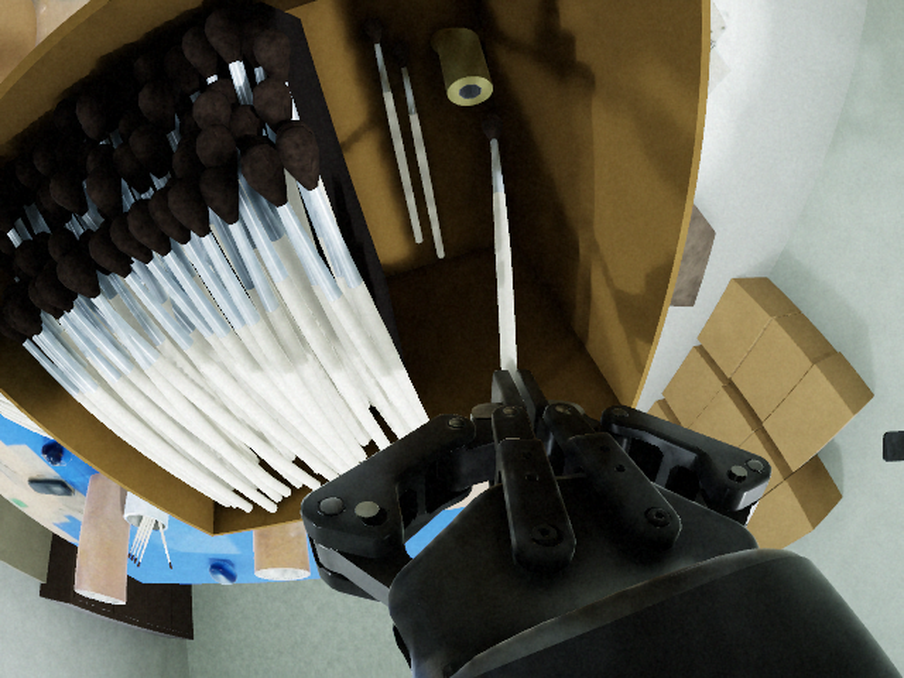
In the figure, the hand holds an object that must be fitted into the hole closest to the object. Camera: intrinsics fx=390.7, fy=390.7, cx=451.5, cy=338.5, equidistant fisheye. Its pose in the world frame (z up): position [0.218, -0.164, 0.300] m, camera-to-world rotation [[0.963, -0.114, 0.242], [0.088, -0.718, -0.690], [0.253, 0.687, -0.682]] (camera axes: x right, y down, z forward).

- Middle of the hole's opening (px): (470,91)
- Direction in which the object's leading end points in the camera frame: [-0.01, -0.97, 0.22]

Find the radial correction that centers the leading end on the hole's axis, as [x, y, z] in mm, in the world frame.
[-8.2, -2.8, -2.2]

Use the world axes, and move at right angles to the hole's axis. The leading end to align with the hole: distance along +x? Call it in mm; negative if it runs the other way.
-8.2
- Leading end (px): (491,117)
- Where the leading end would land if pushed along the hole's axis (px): (484,88)
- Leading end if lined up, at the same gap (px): (476,119)

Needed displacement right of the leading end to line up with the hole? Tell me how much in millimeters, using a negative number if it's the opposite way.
-8.9

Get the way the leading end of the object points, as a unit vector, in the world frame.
[0.15, 0.54, -0.82]

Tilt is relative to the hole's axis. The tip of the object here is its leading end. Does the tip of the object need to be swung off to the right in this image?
No.

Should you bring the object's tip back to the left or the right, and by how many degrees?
The left, 6°
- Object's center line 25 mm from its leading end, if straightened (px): (499,150)

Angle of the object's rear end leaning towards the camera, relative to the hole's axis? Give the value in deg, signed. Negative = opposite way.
+8
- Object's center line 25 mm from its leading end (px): (494,147)
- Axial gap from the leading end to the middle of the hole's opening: 23.8 mm
